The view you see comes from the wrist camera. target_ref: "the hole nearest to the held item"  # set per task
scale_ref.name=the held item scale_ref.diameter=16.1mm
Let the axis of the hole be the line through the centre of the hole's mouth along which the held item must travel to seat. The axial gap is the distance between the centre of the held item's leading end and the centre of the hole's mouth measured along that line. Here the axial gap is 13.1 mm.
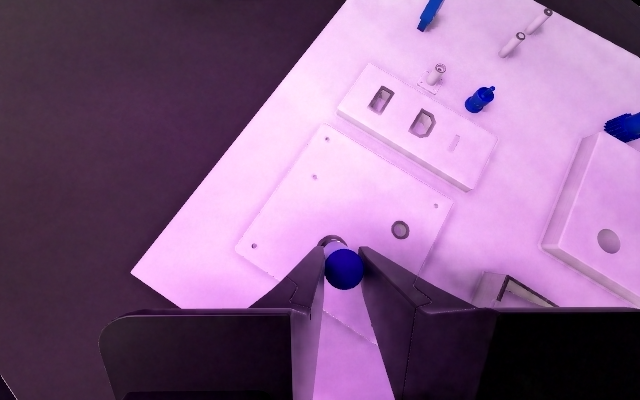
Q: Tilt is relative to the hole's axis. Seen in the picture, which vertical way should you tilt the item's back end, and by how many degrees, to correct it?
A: Up, 6°

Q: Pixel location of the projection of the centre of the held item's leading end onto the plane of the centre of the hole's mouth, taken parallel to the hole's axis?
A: (333, 254)

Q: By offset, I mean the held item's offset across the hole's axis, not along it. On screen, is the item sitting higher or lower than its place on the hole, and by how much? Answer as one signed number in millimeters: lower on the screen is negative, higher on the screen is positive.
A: -1.6 mm

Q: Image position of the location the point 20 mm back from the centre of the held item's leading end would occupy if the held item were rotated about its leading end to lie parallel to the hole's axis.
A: (340, 255)

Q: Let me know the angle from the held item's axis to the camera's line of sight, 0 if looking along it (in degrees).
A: 8

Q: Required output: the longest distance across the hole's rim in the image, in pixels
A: 27

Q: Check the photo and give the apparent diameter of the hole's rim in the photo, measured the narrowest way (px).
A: 26

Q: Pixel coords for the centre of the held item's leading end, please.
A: (335, 254)

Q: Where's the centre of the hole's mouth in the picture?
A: (332, 252)

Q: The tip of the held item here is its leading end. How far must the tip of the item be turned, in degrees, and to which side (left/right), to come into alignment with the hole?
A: 3 degrees, left

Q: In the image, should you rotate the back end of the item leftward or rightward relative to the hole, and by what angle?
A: Rightward, 3°
